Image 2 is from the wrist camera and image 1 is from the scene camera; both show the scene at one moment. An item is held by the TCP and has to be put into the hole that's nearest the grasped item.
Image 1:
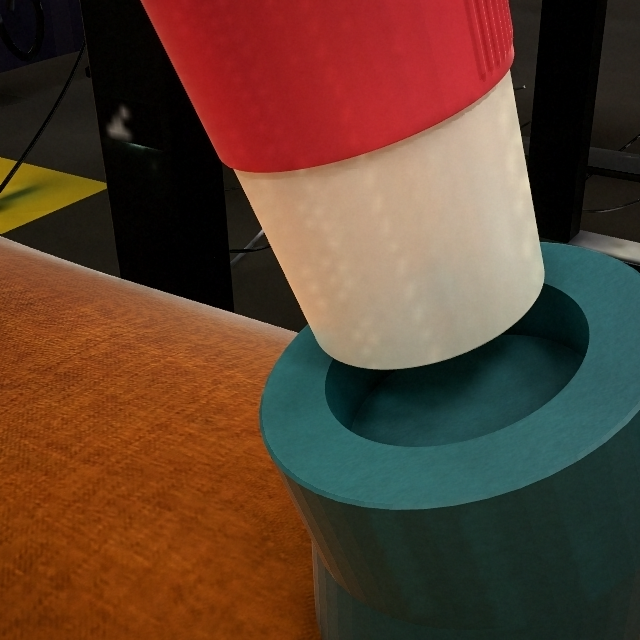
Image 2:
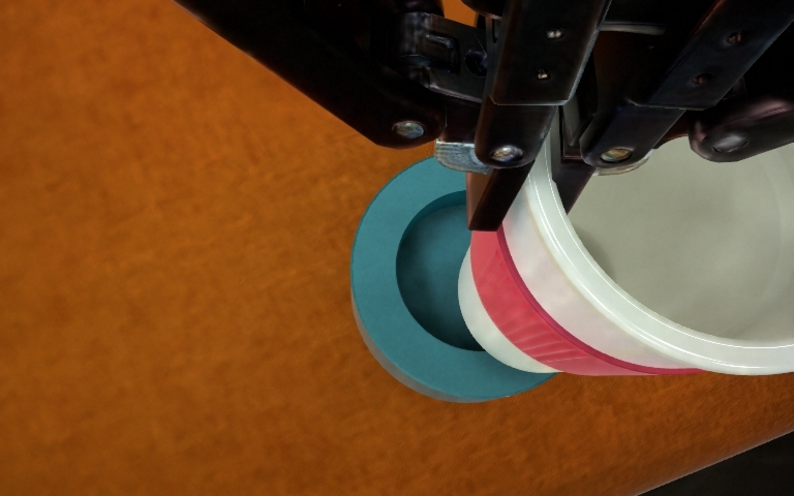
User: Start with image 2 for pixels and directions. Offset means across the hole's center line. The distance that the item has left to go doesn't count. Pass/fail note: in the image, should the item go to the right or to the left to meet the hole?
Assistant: To the left
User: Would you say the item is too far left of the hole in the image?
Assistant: No
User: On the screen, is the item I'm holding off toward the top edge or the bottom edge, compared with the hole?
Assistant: bottom
